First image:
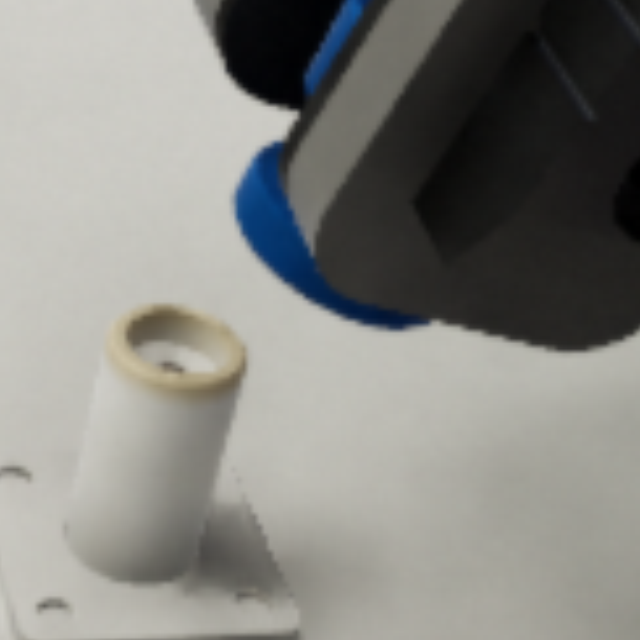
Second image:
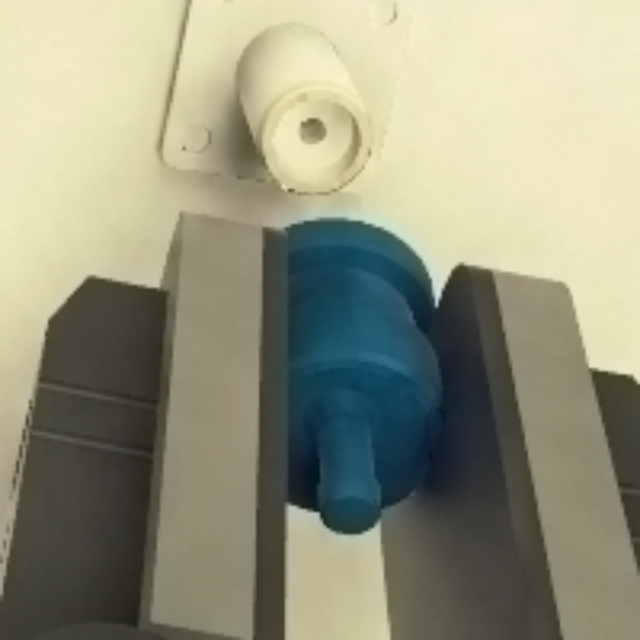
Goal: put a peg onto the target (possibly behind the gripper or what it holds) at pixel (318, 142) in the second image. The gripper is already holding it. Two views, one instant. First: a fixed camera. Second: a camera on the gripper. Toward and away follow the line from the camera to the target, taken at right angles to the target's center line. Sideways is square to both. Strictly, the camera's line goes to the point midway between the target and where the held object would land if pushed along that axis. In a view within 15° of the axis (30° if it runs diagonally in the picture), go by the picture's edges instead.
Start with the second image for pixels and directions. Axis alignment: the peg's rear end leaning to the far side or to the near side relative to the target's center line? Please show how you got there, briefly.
Leading end at (331, 295)
20 mm back along its center line: (345, 495)
If it were straight, that would be at (388, 431)
The difference has a component of 46.0 px to the far side
At about 14.69 px/mm, that's 46.0 / 14.69 = 3.1 mm
Its rear end leans asin(3.1 / 20) = 9° that way, so its leading end points to the near side
Answer: Far side
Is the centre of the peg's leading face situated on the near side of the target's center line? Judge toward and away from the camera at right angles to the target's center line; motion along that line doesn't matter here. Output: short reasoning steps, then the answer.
The second image: leading end at (331, 295), target at (318, 142)
The first image: leading end at (334, 256), target at (178, 341)
Let g be the gap along the axis, d the offset away from the second image's camera, and s the offset to the right in the second image
s ≈ -3.5 mm
In the second image it looks 9.9 mm out along the axis: 0.37 g + 0.93 d + 0.03 s = 9.9
In the first image it looks 6.9 mm out along the axis: 0.83 g + 0.47 d + 0.3 s = 6.9
Solving: g = 4.5 mm, d = 9.0 mm
Answer: No
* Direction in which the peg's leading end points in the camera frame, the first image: [-0.39, 0.77, 0.51]
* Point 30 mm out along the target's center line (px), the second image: (406, 322)
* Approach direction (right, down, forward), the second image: [-0.12, -0.30, 0.95]
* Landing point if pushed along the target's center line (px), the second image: (320, 270)
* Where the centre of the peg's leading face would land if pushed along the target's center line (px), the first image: (317, 318)
